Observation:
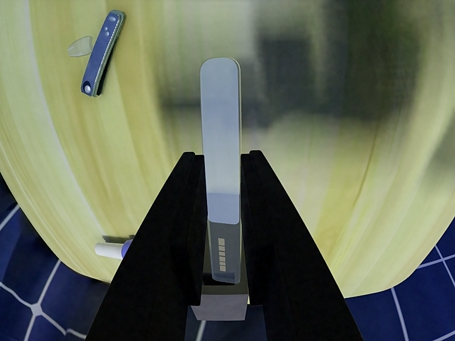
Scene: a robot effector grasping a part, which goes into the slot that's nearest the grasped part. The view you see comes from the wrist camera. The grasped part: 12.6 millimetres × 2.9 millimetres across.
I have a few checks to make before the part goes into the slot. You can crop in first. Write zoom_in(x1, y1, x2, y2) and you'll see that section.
zoom_in(140, 171, 310, 341)
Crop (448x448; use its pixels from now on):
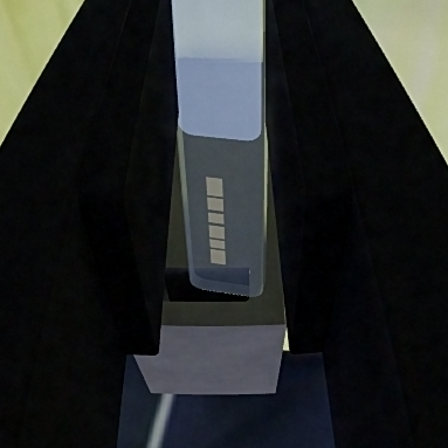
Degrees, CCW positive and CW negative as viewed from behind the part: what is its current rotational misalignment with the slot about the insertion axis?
-12.8°
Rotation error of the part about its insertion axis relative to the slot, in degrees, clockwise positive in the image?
+12.8
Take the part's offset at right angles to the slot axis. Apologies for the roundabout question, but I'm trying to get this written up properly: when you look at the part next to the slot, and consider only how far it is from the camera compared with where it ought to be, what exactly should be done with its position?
Move it farther from the camera
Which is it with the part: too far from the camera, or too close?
Too close to the camera, 7.5 mm.
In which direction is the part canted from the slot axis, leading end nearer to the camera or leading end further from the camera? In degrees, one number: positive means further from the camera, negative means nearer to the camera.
-15.0
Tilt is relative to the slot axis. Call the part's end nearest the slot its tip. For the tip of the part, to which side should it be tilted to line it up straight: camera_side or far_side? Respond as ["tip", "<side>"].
["tip", "far_side"]
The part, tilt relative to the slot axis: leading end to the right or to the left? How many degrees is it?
0.9° left
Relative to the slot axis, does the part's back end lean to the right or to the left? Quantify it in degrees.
0.9° right
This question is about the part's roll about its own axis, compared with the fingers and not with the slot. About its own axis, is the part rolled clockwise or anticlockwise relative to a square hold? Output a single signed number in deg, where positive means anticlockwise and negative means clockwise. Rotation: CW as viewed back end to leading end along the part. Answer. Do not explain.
-13.5
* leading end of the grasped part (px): (227, 288)
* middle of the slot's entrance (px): (205, 284)
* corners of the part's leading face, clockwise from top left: (194, 277), (264, 287), (261, 299), (190, 288)
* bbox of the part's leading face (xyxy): [190, 277, 264, 299]
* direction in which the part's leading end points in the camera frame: [0.02, 0.95, 0.32]
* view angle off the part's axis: 42.5°
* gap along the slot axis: 12.0 mm
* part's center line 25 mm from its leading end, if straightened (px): (224, 206)
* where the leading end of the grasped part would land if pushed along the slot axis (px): (228, 316)
